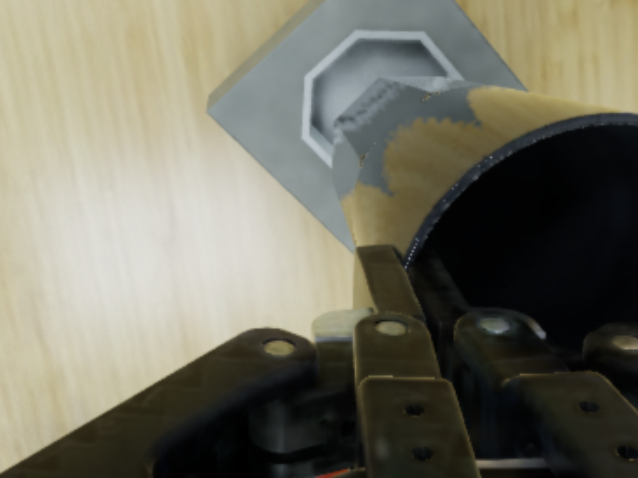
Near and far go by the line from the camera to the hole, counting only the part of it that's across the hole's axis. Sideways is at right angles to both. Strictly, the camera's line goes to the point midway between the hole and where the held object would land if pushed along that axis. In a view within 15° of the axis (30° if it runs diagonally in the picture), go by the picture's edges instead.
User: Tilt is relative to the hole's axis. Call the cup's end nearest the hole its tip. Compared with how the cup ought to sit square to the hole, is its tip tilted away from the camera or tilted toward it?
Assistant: Away from the camera
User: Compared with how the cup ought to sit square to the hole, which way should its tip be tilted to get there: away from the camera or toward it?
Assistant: Toward it
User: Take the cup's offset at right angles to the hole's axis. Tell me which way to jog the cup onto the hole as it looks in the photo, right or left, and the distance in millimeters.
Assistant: Left, 2 millimeters
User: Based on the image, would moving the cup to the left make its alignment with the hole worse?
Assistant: No
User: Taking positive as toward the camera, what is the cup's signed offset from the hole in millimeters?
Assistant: -6 mm
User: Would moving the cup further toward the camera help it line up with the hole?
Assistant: Yes
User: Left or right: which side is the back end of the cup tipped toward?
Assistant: Right
